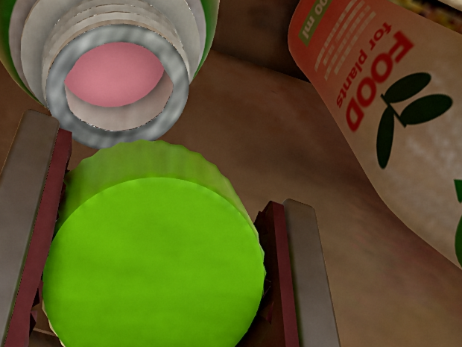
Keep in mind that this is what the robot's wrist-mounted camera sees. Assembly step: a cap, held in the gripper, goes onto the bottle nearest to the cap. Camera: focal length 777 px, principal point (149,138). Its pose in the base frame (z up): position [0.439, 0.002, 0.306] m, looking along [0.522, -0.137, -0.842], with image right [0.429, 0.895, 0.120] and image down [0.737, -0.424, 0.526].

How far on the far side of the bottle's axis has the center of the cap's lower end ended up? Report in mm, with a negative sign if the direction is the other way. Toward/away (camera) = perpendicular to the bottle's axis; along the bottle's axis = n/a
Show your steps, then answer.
Leading end at (144,239), bottle at (118,90)
Gap along the axis ≈ 27.6 mm
Pushed straight on, it lands at (127,143)
Its miss has a component of 53.4 px farther from the camera
Scale that way ≈ 4.81 px/mm
Offset = 53.4 / 4.81 = 11.1 mm
Final answer: 11.1
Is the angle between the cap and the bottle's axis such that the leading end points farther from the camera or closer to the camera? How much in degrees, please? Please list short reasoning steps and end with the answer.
Leading end at (144,239)
10 mm back along its center line: (150,265)
If it were straight, that would be at (152,283)
The difference has a component of 16.0 px closer to the camera
At about 5.31 px/mm, that's 16.0 / 5.31 = 3.0 mm
Its tail end leans asin(3.0 / 10) = 17° that way, so its leading end points farther from the camera
Final answer: 17 degrees farther
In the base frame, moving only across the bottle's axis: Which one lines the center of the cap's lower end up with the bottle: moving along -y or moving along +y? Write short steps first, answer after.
Move right ≈ 0.1 mm, along [0.31, 0.95, 0.00]
Move farther from the camera ≈ -11.1 mm, along [0.95, -0.31, 0.00]
y: 0.1 × 0.95 + -11.1 × -0.31 = 3.5 mm
Final answer: +y
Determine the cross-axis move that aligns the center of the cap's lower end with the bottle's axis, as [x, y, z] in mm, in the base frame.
[-10.5, 3.5, 0.0]
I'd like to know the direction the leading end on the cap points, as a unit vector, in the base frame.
[0.28, -0.11, -0.95]
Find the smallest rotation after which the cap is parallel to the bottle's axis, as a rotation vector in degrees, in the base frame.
[6, 16, 0]
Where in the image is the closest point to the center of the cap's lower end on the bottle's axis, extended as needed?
(134,180)
